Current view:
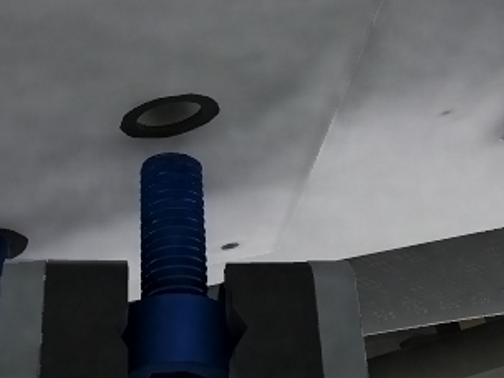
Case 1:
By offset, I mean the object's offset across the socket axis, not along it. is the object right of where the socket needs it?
no
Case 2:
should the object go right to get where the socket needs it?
yes
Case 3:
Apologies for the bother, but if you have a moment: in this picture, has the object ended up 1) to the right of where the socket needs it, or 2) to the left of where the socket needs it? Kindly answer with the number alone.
2
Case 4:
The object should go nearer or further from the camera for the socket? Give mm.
Nearer, 7.6 mm.
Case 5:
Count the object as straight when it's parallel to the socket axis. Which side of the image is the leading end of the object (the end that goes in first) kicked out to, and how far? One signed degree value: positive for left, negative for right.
-9°
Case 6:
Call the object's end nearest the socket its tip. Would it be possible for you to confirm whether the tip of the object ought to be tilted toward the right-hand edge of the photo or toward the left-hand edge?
It ought to be tilted toward the left-hand edge.
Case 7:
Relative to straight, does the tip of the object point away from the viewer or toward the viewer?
away
